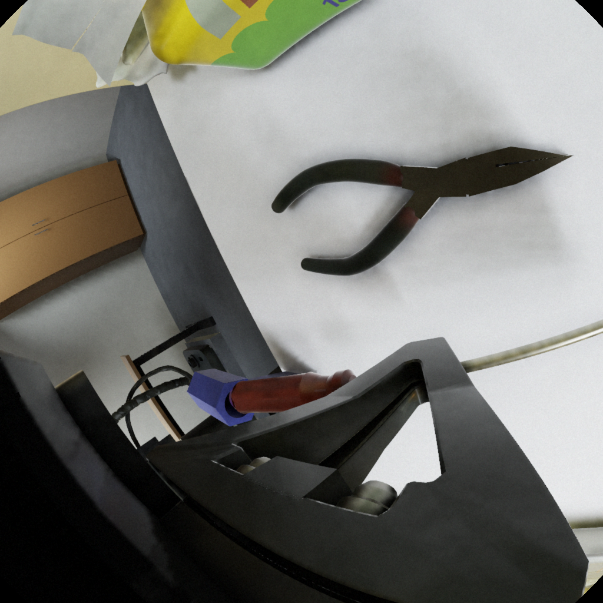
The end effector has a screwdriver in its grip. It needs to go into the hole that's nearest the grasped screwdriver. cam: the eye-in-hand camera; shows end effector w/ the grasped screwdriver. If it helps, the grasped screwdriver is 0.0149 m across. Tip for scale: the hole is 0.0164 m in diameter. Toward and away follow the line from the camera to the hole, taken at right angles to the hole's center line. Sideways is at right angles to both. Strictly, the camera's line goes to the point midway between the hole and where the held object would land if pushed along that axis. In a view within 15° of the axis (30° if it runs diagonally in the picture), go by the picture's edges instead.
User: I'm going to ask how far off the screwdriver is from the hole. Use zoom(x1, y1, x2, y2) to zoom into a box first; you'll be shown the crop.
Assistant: zoom(180, 310, 360, 490)
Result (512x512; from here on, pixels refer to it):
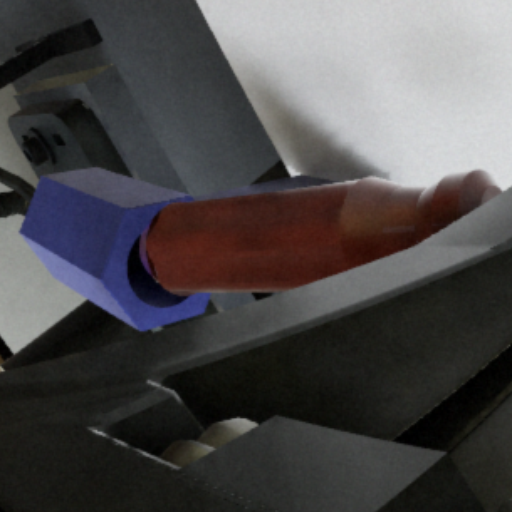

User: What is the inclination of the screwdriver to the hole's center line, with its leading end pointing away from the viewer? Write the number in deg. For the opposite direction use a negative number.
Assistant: -2.6

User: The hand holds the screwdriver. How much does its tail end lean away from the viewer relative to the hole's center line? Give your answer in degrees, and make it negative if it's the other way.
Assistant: +2.6

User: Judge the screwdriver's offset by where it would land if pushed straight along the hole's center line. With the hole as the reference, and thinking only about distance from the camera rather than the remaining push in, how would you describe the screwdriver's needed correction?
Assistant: Further from the camera

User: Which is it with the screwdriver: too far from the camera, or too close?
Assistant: Too close to the camera, 9.9 mm.
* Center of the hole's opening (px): (167, 264)
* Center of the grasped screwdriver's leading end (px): (160, 249)
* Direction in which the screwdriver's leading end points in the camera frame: [-0.78, 0.27, 0.56]
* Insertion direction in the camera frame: [-0.69, 0.07, 0.72]
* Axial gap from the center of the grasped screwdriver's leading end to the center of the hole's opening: 11.3 mm
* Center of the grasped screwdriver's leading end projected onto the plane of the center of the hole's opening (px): (127, 236)
